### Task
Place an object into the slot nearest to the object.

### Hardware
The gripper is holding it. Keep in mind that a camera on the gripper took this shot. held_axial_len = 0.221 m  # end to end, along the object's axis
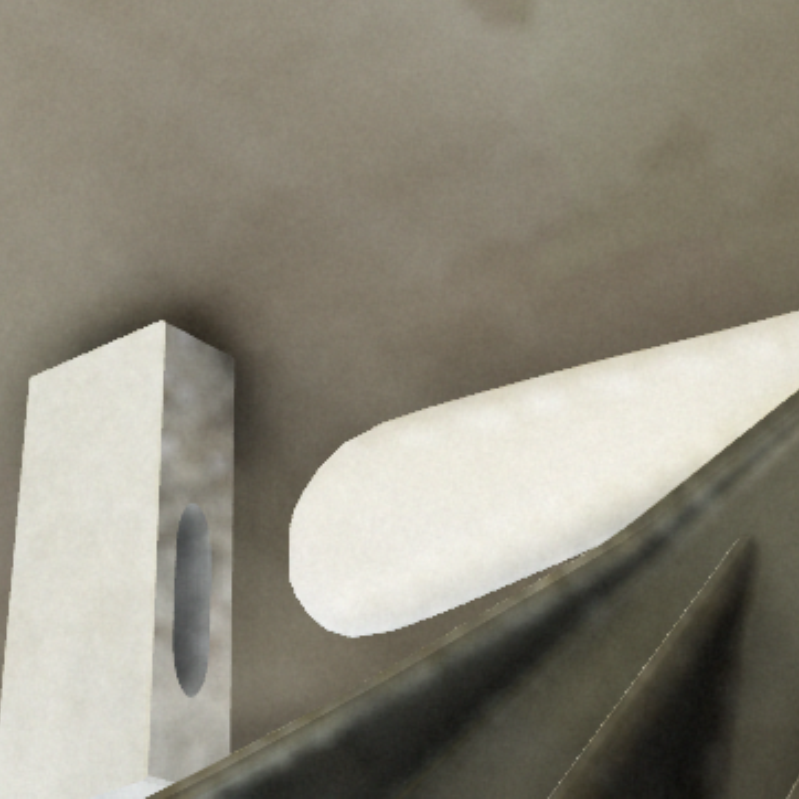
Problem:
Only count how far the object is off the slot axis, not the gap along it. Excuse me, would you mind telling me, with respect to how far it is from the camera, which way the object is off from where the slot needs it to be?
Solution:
Too near the camera
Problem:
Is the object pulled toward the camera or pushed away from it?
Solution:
pulled
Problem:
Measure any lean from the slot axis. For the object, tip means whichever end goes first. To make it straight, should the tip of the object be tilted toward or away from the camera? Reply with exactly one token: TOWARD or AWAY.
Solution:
TOWARD
